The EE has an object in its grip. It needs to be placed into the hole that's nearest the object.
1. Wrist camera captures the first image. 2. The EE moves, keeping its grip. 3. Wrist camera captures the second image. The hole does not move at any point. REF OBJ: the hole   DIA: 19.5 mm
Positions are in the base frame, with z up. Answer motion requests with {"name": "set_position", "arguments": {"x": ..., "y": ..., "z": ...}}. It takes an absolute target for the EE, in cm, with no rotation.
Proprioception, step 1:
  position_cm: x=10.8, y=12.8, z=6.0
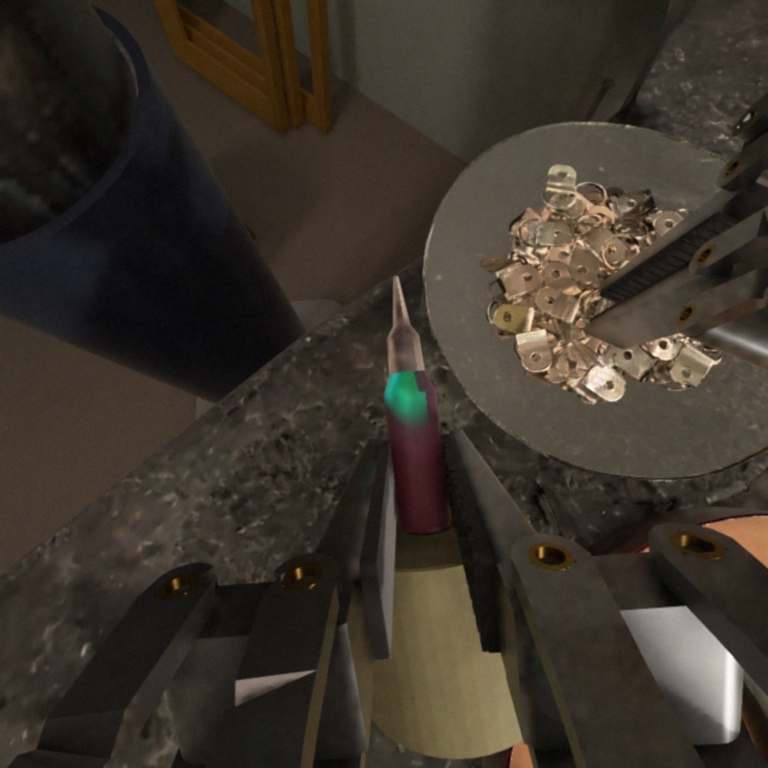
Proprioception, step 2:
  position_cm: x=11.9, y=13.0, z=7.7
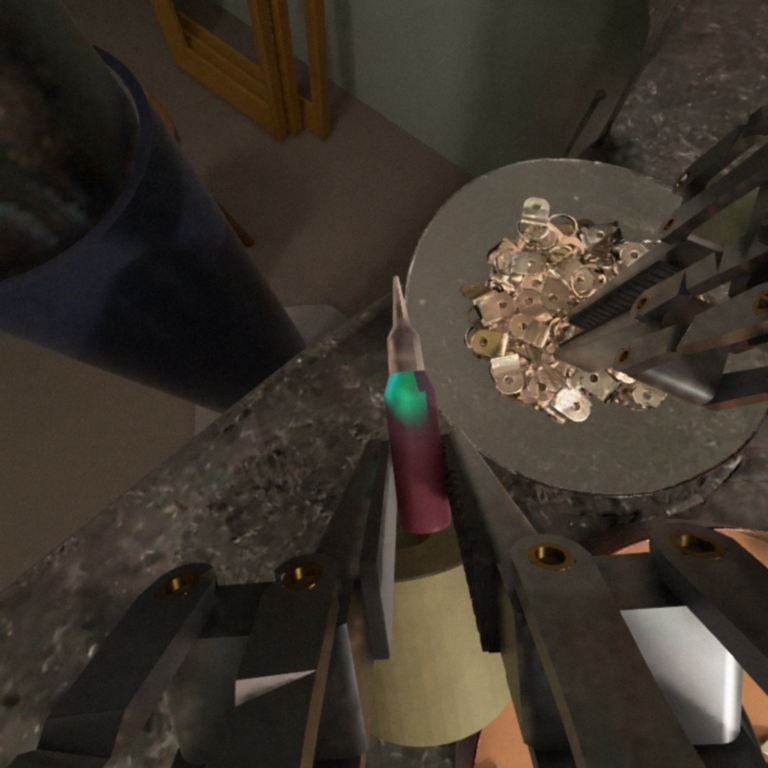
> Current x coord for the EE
11.9
